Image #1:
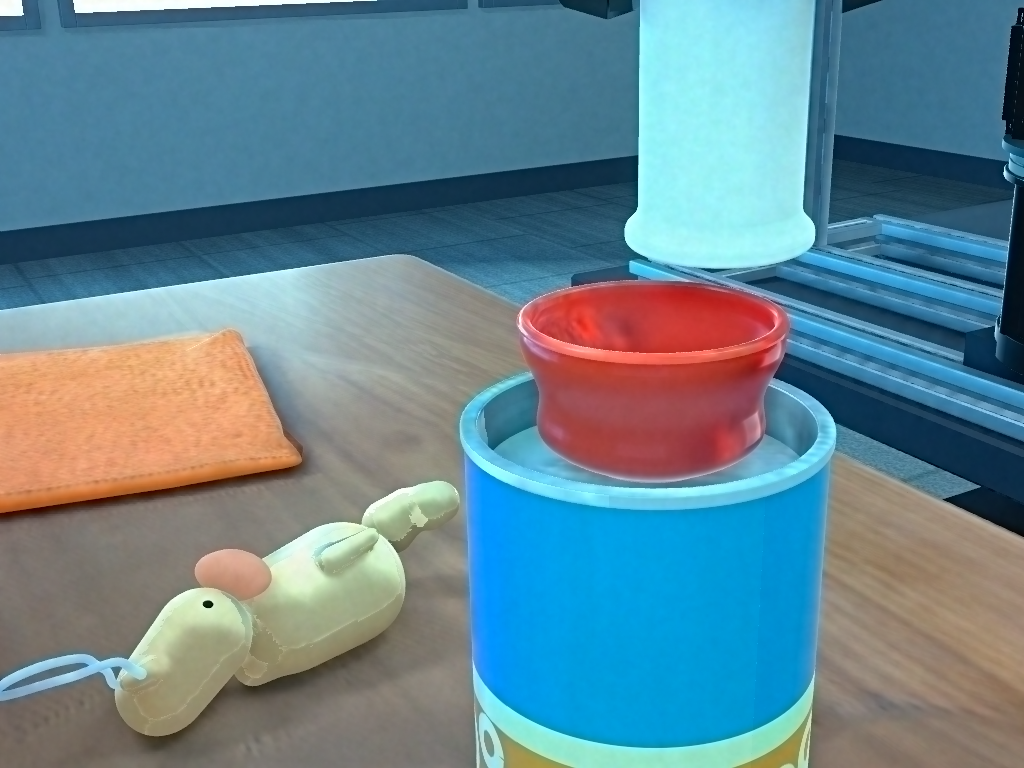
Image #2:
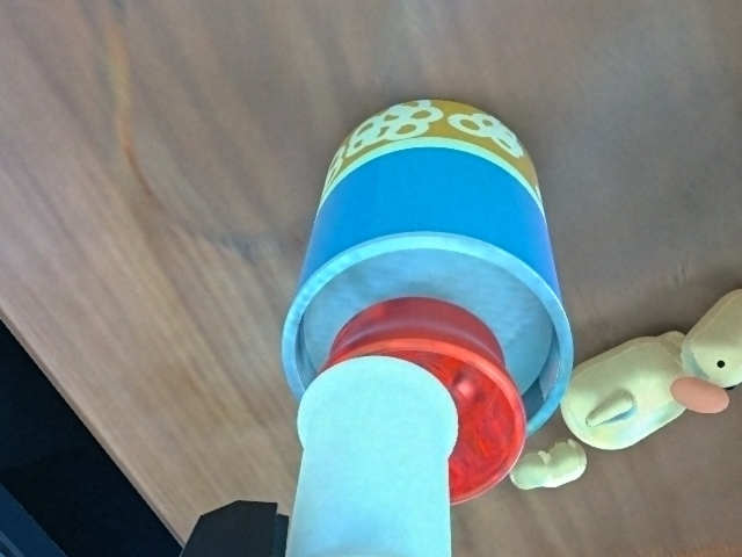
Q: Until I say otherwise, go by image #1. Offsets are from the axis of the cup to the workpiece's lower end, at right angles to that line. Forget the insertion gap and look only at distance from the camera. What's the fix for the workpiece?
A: Move it away from the camera.
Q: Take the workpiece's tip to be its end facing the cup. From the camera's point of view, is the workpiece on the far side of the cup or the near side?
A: The near side
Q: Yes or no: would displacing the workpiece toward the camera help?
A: No
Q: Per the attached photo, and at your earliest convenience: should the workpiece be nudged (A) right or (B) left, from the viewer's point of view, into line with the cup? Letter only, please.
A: B
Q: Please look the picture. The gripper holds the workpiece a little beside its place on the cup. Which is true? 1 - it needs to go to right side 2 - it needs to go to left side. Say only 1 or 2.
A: 2
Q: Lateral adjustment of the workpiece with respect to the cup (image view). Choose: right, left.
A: Left
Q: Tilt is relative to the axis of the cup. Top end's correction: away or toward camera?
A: away
